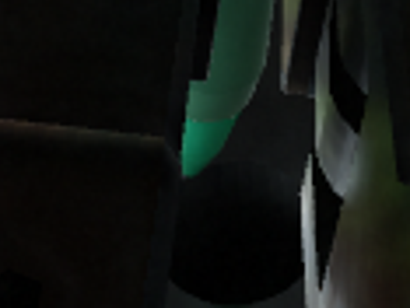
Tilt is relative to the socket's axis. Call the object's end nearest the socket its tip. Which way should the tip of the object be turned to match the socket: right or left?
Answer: Right
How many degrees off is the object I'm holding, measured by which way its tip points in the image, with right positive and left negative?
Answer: -9°
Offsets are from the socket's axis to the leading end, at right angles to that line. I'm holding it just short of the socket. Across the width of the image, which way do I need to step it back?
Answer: To the right.
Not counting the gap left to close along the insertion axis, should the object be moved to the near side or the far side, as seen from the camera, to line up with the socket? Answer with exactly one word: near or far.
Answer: near
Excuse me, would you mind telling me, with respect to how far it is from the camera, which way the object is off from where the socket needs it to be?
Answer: Too far from the camera
